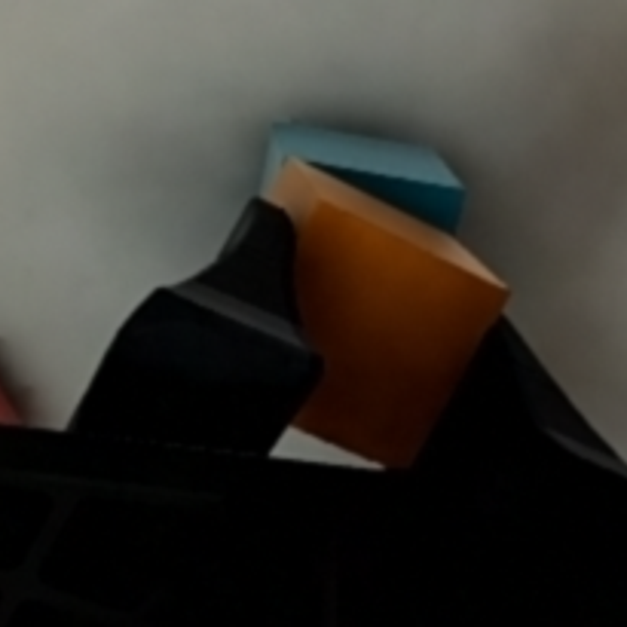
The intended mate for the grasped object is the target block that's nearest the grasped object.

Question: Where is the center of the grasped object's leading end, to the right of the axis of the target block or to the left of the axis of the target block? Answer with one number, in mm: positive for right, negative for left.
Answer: -6.9
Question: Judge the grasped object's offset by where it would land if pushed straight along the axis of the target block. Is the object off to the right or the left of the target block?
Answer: It's off to the left.
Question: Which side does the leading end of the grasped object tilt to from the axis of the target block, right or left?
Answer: left
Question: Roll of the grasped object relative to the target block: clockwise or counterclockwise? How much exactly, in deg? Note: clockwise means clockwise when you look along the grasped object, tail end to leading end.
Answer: clockwise, 17°
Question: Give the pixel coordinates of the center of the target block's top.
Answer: (356, 262)
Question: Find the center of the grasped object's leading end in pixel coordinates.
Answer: (327, 277)
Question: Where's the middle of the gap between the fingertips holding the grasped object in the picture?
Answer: (356, 277)
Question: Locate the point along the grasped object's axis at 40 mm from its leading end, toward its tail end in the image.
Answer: (364, 343)
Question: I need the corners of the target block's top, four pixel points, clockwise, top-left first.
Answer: (283, 156), (469, 189), (424, 360), (247, 332)
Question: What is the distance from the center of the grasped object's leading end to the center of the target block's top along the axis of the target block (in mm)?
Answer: 3.1 mm
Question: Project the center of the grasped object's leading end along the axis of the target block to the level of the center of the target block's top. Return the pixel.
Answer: (326, 272)
